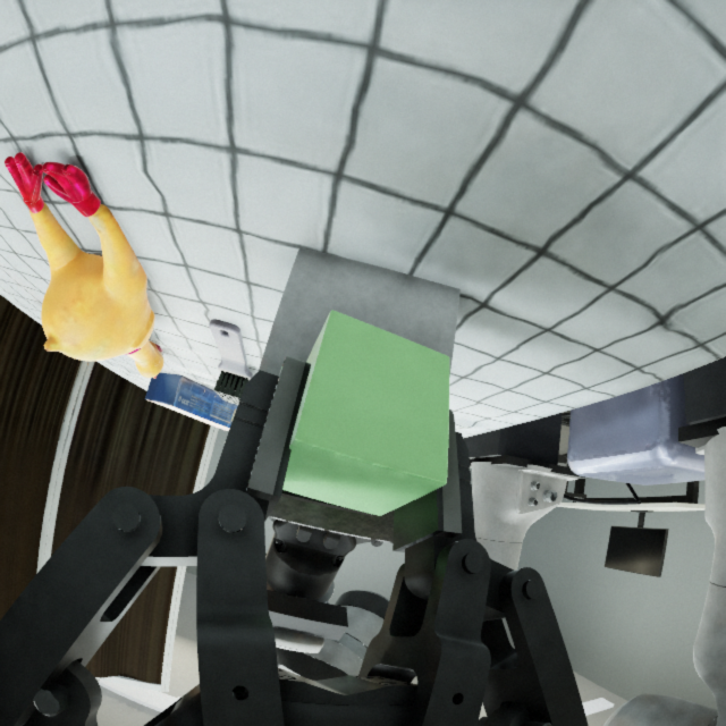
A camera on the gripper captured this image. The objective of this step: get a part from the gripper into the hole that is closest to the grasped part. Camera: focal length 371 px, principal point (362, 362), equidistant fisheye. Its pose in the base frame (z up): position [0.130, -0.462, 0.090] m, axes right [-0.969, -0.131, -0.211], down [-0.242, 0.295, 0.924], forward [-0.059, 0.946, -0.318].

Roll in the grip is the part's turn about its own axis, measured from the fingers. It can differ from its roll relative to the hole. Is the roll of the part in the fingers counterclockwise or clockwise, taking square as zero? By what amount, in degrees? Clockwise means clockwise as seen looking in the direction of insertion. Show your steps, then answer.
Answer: Across its leading end, its midline runs from (283, 428) to (387, 461)
Square in the fingers, that would run from (282, 430) to (388, 460)
So it's rolled about 2° clockwise
Answer: clockwise, 2°

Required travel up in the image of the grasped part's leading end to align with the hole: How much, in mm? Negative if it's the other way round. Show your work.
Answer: Leading end at (337, 446), hole at (334, 451)
Gap along the axis ≈ 20.5 mm
Pushed straight in, it lands at (333, 450)
Its miss has a component of 0.5 px up in the image
Scale that way ≈ 2.75 px/mm
Offset = 0.5 / 2.75 = 0.2 mm
Answer: -0.2

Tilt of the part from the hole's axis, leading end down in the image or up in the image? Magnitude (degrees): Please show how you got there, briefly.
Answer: Leading end at (337, 446)
30 mm back along its center line: (376, 402)
If it were straight, that would be at (345, 436)
The difference has a component of 36.3 px up in the image
At about 4.23 px/mm, that's 36.3 / 4.23 = 8.6 mm
Its tail end leans asin(8.6 / 30) = 17° that way, so its leading end points down in the image
Answer: down, 17°

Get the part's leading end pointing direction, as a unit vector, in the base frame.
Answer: [0.19, 0.92, 0.33]

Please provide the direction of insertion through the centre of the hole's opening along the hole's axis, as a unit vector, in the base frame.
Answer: [0.00, 1.00, 0.00]

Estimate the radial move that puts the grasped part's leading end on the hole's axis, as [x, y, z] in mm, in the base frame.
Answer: [-0.3, 0.0, 0.1]

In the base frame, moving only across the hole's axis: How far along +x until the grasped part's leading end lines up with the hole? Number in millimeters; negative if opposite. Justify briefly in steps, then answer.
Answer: Move right ≈ 0.2 mm, along [-0.98, 0.00, -0.21]
Move down in the image ≈ 0.2 mm, along [-0.21, 0.00, 0.98]
x: 0.2 × -0.98 + 0.2 × -0.21 = -0.2 mm
Answer: -0.2
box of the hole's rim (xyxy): [269, 385, 396, 516]
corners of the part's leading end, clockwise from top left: (297, 379), (393, 412), (380, 516), (267, 485)
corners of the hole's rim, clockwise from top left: (296, 385), (396, 409), (374, 516), (269, 492)
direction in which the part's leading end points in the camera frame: [-0.37, 0.54, 0.76]
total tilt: 22°
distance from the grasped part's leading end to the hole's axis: 0.3 mm
